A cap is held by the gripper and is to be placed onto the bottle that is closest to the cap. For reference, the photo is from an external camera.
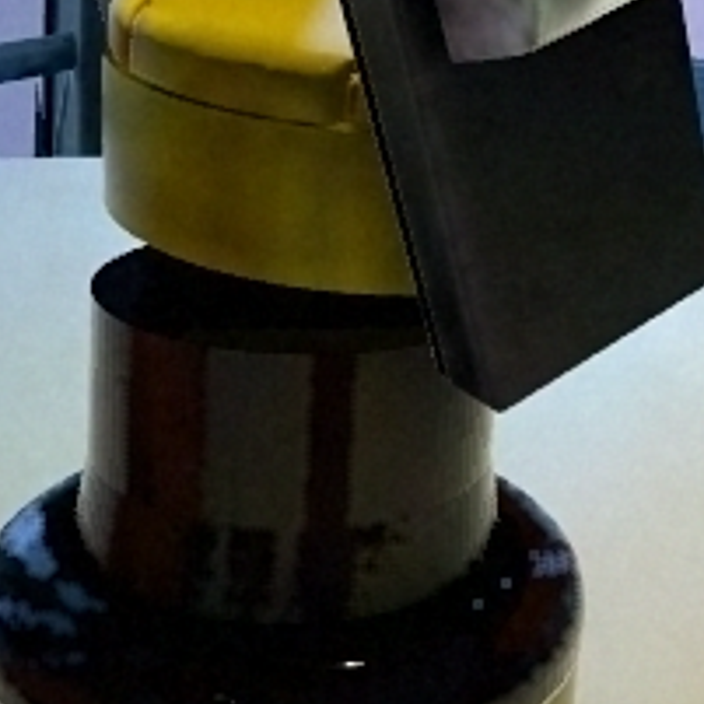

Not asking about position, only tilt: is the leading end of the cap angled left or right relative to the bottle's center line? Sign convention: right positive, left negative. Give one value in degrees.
-2
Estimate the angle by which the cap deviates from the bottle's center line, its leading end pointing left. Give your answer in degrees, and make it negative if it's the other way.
2
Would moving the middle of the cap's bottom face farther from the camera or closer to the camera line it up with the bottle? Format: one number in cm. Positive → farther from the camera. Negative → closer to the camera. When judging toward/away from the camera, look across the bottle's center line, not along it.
0.1
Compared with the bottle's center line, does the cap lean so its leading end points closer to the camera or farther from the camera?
Farther
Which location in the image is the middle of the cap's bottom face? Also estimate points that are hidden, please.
(364, 203)
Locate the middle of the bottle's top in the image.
(301, 284)
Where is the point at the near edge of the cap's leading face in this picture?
(364, 294)
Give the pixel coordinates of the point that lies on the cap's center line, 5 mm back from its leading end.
(369, 142)
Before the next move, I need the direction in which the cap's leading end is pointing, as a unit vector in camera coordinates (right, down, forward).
[-0.12, 0.96, 0.26]
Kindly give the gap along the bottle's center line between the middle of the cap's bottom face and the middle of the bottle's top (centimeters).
0.7
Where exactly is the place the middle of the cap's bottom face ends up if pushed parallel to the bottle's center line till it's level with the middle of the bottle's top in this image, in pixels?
(359, 290)
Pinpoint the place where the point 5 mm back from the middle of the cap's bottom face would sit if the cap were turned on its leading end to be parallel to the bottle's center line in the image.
(367, 141)
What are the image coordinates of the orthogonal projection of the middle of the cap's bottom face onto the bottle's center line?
(305, 197)
